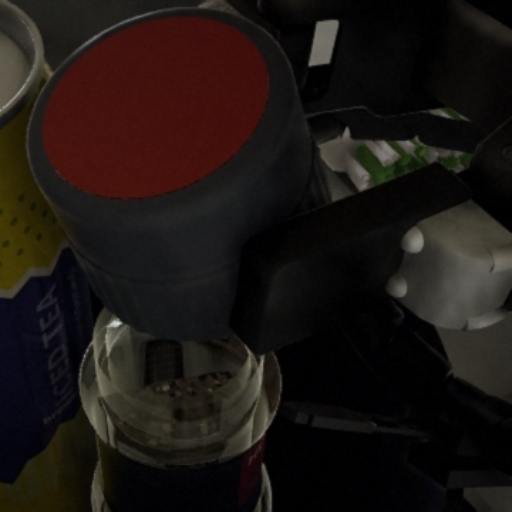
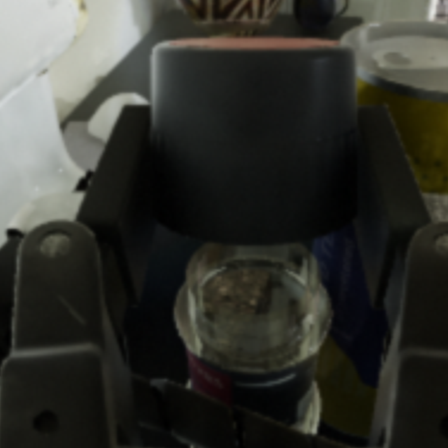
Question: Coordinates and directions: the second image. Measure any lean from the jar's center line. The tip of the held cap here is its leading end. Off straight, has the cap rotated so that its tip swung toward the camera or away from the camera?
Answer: Toward the camera

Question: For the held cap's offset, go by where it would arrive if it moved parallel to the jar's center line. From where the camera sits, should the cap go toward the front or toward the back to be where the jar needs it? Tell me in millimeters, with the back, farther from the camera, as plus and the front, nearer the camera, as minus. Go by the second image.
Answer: +5.8 mm
